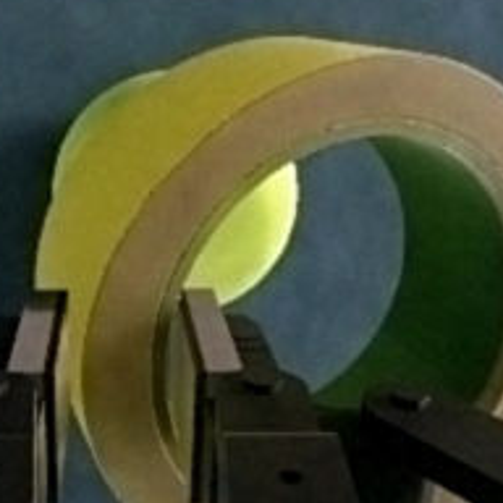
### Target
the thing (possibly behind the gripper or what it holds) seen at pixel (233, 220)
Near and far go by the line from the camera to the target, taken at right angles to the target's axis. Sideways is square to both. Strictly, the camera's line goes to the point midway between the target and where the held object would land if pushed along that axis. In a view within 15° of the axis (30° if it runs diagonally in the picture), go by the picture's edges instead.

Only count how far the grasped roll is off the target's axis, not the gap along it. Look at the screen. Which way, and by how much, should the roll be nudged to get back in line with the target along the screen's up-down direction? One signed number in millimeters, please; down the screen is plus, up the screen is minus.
-5.6 mm

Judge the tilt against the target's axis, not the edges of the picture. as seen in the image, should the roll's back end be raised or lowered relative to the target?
it should be raised.

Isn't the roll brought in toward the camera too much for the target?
No

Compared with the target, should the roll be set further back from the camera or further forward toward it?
Further forward

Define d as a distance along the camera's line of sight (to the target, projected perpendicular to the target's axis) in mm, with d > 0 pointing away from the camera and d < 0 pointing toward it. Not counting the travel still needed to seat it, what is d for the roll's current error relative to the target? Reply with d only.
5.4

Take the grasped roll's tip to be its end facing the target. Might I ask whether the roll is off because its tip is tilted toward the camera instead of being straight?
No
